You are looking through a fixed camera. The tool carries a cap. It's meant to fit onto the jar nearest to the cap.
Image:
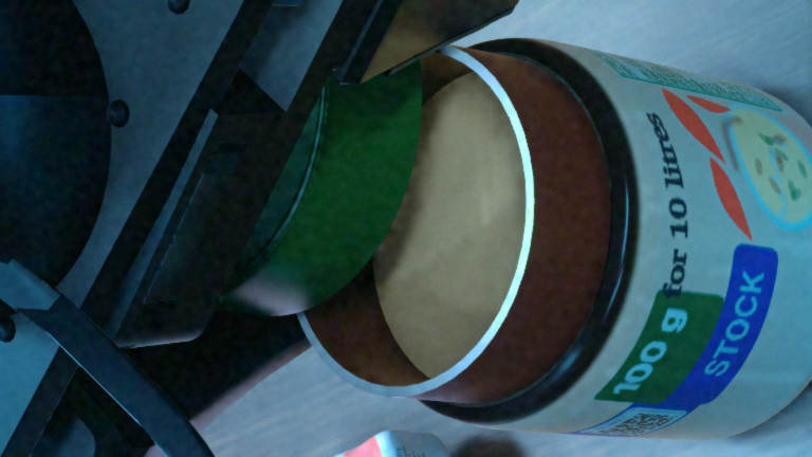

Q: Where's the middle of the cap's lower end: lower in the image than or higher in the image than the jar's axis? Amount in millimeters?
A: 13.2 mm higher
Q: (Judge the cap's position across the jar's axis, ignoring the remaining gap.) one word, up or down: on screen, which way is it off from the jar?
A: up
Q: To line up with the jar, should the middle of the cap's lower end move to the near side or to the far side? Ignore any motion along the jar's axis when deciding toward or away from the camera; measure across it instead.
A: Near side
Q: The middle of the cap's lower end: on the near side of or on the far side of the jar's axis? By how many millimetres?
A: 29.0 mm to the far side
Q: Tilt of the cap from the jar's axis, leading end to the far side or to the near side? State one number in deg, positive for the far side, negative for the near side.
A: 0
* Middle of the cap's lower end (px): (285,120)
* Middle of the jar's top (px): (403,218)
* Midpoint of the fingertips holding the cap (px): (388,138)
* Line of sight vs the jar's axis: 46°
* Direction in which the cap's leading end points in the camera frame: [0.72, 0.10, 0.69]
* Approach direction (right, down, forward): [0.71, 0.10, 0.69]
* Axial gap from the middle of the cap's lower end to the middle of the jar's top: 3.2 mm
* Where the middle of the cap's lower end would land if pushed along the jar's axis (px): (299,122)
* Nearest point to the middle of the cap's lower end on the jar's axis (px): (389,216)
